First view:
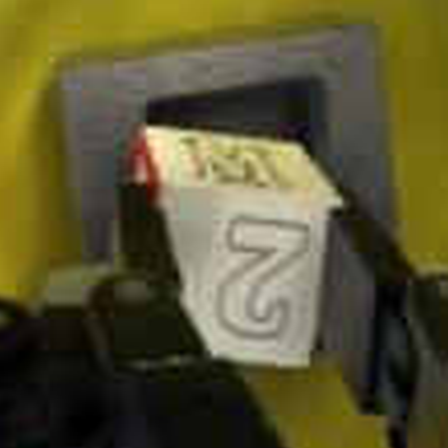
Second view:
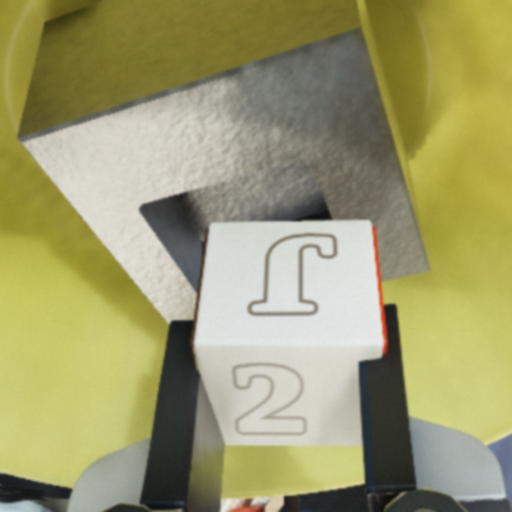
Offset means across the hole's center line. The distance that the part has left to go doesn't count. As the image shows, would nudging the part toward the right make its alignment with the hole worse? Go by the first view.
No

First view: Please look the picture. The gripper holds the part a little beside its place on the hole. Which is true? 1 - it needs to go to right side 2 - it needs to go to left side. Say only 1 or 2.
1

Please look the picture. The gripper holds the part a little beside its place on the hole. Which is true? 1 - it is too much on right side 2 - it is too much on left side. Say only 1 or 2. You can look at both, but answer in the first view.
2

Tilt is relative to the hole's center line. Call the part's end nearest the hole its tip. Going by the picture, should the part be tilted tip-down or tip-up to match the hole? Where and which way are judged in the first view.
tip-down

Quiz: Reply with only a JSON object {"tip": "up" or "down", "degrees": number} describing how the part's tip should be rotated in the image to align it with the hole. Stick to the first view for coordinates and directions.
{"tip": "down", "degrees": 8}

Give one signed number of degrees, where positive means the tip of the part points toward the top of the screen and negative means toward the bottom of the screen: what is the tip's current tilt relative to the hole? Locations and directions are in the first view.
8

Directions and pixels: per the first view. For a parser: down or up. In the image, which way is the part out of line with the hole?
down

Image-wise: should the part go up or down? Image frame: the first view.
Up

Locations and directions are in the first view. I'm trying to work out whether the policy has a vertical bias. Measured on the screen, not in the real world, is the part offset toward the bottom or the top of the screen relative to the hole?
Bottom

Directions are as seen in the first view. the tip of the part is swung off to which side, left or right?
left

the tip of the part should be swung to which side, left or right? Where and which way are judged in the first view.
right

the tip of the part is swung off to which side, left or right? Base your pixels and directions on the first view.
left

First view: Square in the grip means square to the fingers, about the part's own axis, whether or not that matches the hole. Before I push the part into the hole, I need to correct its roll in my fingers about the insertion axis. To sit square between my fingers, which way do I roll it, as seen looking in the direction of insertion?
Counterclockwise

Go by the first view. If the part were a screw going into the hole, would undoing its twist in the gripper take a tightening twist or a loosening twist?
It would take a loosening twist of 7 degrees.

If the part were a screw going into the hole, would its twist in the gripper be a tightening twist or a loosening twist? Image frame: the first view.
It would be a tightening twist of 7 degrees.

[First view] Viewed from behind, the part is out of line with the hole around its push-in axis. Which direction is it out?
Clockwise
